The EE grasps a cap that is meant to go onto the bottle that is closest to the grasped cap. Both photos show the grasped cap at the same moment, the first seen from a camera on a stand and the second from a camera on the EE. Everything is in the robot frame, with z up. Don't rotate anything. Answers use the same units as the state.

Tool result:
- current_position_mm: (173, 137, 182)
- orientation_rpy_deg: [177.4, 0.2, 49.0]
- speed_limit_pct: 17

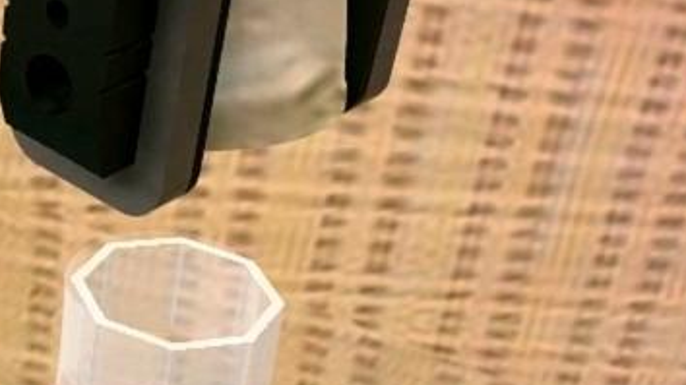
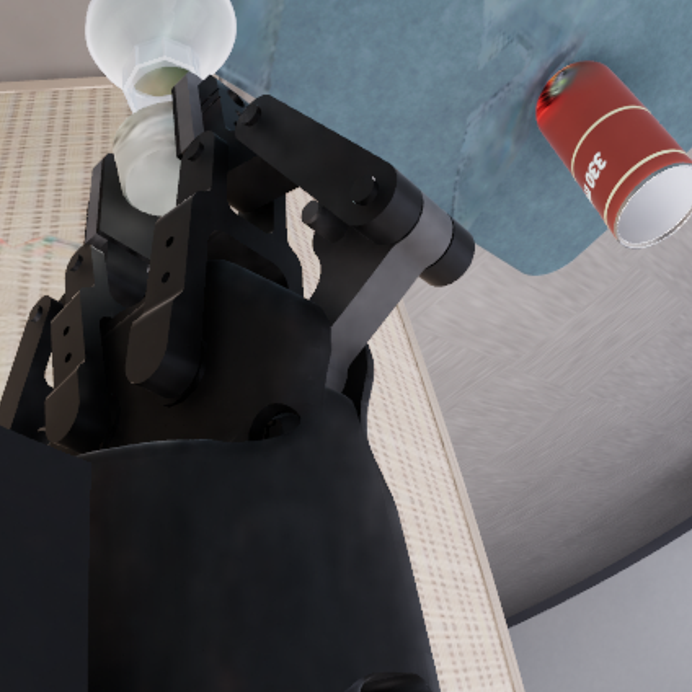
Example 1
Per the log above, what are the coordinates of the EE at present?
(173, 137, 182)
